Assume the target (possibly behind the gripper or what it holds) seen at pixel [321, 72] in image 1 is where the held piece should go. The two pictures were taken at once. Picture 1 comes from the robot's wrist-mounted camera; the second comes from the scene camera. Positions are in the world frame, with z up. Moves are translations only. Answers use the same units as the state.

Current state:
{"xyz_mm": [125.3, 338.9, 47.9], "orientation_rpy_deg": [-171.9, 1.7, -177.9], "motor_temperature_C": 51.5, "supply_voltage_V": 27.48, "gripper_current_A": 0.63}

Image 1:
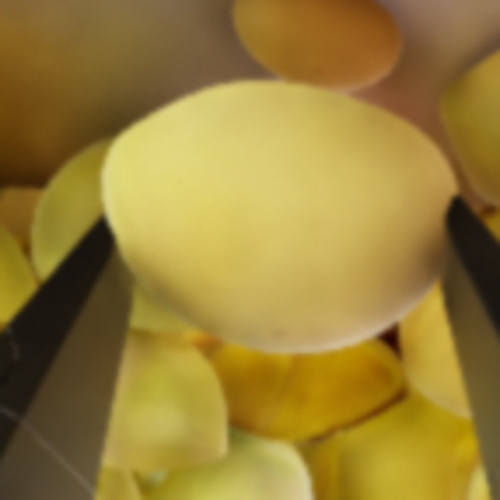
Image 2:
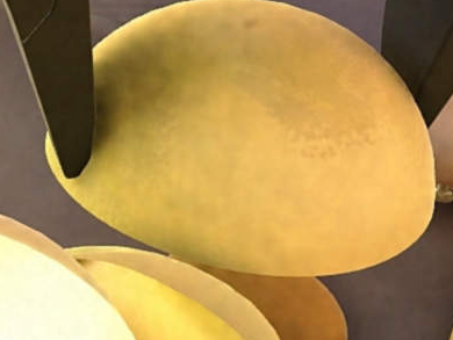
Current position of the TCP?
[125.3, 338.9, 47.9]

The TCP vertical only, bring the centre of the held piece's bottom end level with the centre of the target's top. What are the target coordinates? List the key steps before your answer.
Now at [125.3, 338.9, 47.9]
Move by [0.0, 0.0, -30.6]
x: 125.3 + 0.0 = 125.3
y: 338.9 + 0.0 = 338.9
z: 47.9 - 30.6 = 17.3
=> [125.3, 338.9, 17.3]

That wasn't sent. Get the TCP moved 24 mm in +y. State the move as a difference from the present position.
[0.0, 24.0, 0.0]
